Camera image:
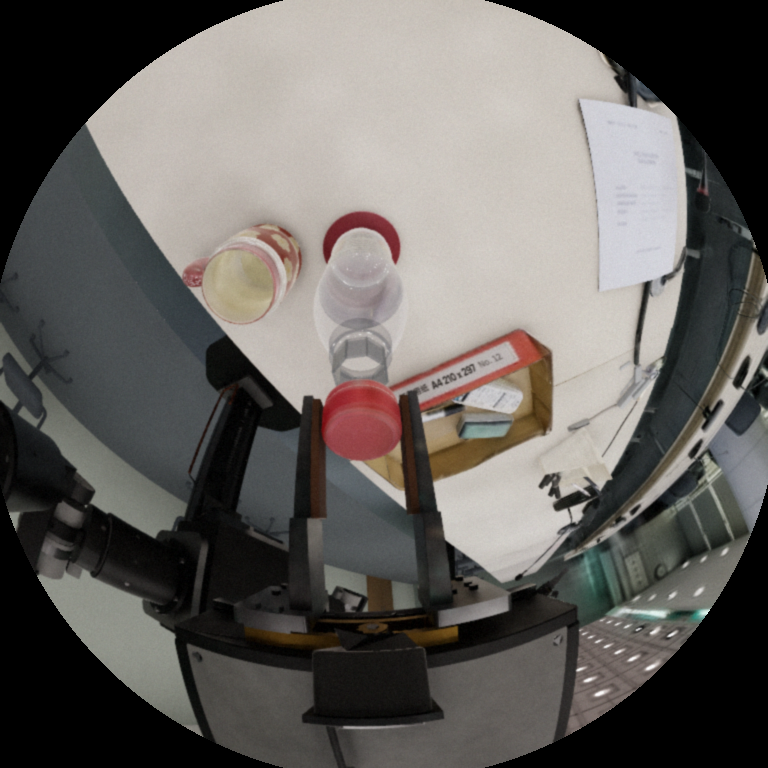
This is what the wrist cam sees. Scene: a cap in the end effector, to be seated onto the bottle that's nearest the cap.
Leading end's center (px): (361, 408)
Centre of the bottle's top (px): (360, 377)
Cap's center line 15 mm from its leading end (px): (361, 433)
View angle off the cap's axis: 41 degrees
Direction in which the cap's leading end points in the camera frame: [-0.08, -0.58, 0.81]
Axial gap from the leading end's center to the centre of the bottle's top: 15.0 mm
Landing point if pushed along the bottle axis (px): (361, 385)

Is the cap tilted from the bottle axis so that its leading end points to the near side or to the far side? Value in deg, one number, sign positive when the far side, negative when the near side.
6

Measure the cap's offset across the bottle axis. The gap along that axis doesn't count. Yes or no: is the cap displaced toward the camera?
No

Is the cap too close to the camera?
No.
